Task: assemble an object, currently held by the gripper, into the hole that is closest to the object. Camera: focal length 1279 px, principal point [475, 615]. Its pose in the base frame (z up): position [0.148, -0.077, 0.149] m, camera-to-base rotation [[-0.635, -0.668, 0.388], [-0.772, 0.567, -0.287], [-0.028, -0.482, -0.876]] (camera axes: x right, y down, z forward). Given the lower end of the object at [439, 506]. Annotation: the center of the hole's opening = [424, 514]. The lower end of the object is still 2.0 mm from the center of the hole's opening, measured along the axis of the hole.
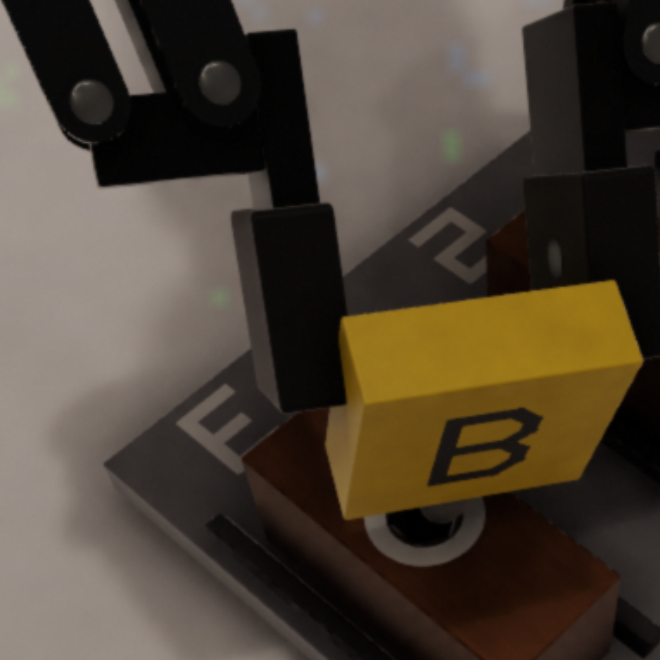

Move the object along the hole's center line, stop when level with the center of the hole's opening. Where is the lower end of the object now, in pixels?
[440, 516]
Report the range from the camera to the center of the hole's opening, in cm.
14.8 cm
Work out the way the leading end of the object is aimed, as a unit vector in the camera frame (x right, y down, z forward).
[-0.17, 0.34, 0.92]
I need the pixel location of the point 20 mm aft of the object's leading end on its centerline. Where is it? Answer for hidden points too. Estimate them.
[467, 421]
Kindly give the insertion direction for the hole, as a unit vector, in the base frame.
[0.00, 0.00, -1.00]
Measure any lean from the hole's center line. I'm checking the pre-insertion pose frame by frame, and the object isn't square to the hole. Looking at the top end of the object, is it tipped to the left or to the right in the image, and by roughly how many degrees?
To the right, about 10°
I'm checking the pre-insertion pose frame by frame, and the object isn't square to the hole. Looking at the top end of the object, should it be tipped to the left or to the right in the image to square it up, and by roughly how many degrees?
To the left, about 10°
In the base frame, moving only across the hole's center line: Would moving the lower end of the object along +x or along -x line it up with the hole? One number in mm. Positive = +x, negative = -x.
1.4
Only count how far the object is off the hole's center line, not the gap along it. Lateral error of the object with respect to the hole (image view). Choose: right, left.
Right
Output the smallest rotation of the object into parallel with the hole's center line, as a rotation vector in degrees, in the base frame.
[-3, 14, 0]
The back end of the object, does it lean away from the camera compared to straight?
No
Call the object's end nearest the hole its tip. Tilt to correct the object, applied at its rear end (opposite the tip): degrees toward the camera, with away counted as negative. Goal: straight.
-10°
